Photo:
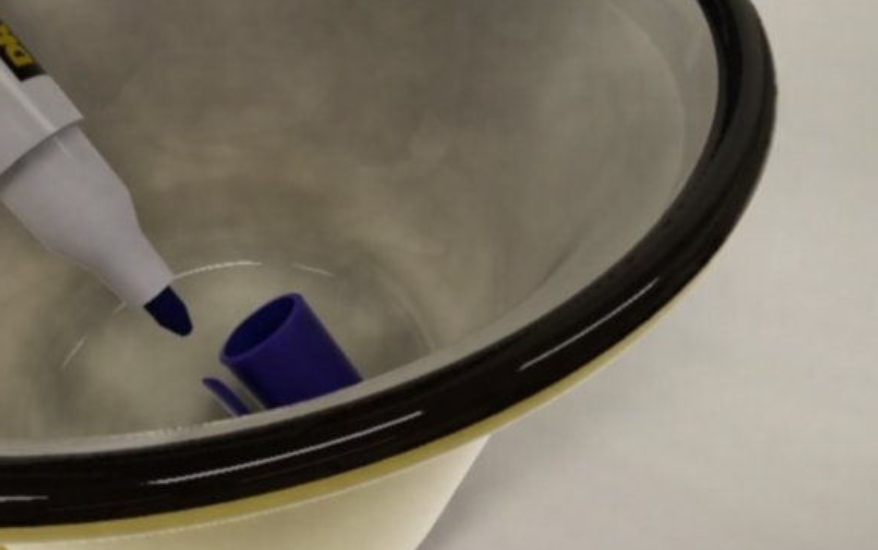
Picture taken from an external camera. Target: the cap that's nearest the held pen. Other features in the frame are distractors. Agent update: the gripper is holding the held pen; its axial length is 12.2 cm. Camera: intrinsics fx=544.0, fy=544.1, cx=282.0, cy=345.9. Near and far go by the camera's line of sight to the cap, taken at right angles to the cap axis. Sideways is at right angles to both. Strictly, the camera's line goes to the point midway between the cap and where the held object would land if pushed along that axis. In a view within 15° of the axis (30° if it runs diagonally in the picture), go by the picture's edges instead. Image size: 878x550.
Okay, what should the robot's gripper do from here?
Shift the held pen 8 mm to the right and 3 mm further from the camera. Then guide it straight in.
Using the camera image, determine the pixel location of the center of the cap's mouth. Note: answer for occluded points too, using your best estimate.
[258, 326]
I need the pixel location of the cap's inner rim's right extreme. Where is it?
[292, 297]
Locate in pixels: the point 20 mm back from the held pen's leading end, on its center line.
[86, 216]
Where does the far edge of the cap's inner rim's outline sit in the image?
[248, 317]
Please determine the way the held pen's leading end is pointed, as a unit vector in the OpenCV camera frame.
[0.58, 0.73, 0.36]
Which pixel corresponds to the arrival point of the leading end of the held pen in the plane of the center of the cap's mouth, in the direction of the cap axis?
[220, 368]
